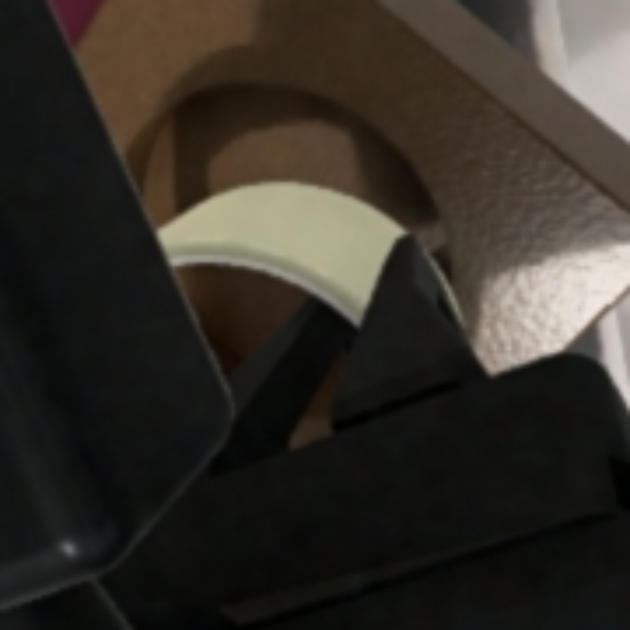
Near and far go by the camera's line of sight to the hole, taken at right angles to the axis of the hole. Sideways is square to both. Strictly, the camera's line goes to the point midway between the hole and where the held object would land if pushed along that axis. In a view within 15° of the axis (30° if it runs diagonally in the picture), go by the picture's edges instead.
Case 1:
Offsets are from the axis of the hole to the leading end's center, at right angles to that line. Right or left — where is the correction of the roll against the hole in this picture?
Left

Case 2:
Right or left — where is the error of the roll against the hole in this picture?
Right

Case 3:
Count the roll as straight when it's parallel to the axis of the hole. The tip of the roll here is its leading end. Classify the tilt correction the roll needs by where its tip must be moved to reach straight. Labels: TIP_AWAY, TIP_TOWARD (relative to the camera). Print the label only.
TIP_TOWARD

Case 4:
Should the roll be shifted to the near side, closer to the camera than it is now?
Yes
